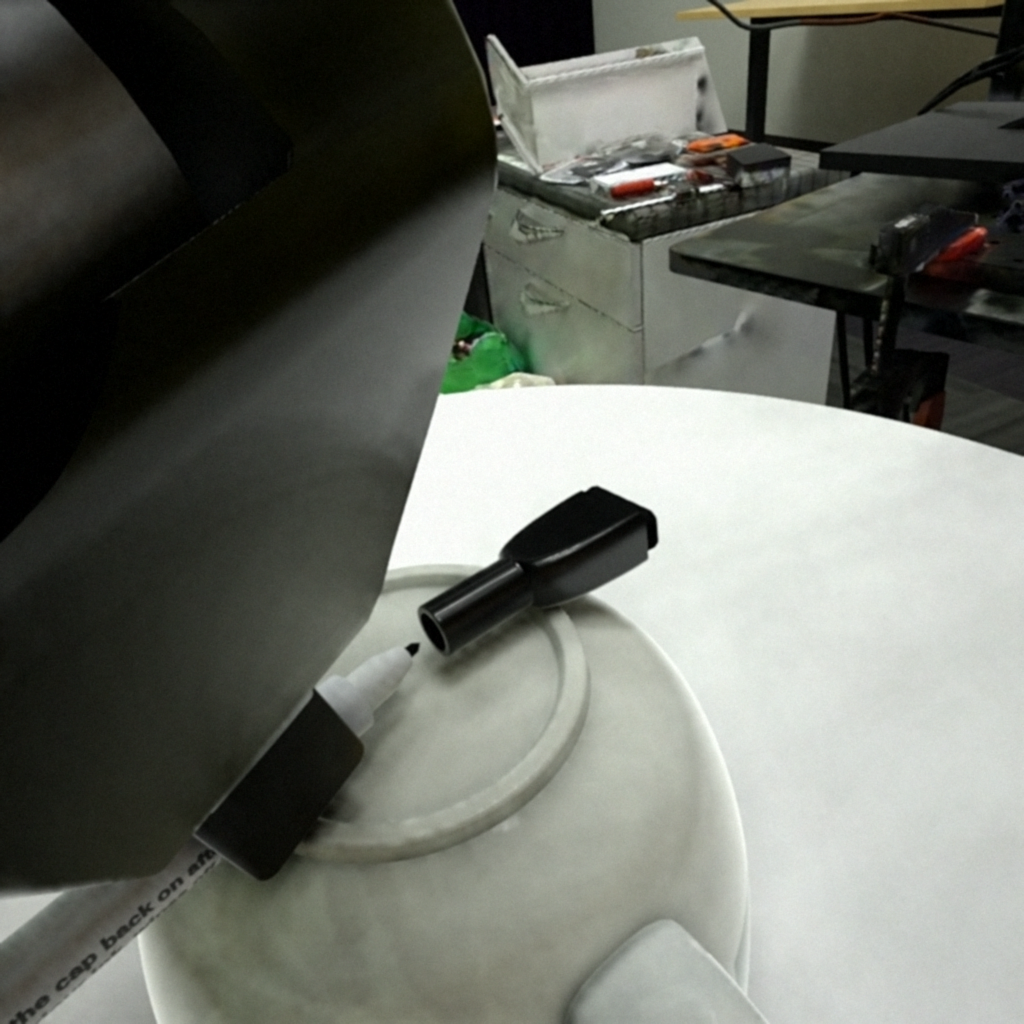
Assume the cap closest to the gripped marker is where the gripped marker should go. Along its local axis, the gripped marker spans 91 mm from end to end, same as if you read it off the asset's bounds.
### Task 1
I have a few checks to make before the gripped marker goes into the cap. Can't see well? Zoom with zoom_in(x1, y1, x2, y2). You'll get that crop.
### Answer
zoom_in(270, 530, 470, 730)
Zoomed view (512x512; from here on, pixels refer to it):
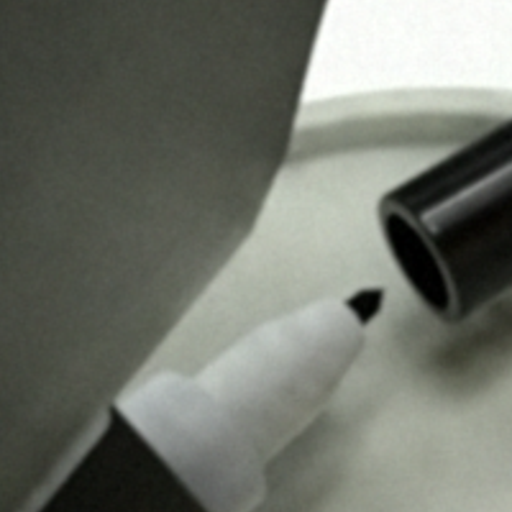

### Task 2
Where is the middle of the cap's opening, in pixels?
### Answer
[417, 261]

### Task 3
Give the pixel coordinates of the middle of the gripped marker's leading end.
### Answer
[385, 287]

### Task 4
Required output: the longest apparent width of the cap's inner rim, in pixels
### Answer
110 px

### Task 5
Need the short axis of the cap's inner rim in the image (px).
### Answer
33 px

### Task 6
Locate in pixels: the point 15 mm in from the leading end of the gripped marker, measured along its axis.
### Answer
[219, 428]

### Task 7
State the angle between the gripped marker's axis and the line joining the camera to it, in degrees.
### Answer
62°

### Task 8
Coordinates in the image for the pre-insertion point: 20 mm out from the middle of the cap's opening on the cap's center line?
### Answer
[153, 422]

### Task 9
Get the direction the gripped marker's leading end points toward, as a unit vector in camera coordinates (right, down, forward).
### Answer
[0.61, -0.47, 0.64]

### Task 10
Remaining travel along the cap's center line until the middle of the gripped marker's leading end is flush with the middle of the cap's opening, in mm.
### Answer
2.8 mm

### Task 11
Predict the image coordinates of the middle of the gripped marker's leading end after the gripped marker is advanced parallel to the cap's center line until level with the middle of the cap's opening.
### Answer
[419, 266]

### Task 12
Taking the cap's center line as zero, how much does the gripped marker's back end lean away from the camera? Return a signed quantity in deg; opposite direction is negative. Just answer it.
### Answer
-12

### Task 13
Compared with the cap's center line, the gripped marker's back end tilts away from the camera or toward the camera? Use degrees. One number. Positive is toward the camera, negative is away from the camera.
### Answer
12

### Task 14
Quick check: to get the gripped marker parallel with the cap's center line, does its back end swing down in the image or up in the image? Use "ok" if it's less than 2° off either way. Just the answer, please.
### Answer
up

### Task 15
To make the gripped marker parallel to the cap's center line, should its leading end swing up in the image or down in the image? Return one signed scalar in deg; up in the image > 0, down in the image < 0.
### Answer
-8

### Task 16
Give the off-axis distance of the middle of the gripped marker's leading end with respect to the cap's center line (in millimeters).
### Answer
0.4 mm
